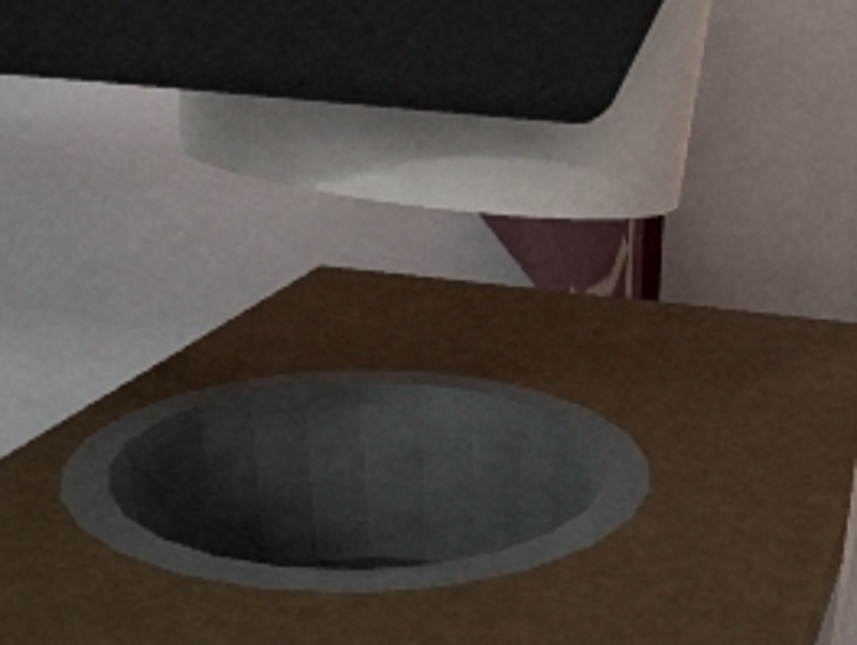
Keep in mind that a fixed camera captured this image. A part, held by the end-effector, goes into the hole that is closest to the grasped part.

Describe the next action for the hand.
Swing the part's top 6 degrees left and 5 degrees towards the camera, pivoting on its lower end. Move the part 6.5 mm left and 7.9 mm towards the camera. Then push it straight in.
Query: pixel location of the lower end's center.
(431, 171)
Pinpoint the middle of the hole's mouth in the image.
(359, 463)
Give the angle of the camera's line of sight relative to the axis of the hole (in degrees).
67 degrees
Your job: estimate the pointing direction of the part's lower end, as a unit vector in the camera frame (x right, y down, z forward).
[-0.12, 0.89, 0.43]
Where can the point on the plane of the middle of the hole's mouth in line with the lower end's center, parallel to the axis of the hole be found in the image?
(439, 423)
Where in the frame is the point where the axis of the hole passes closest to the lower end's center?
(343, 197)
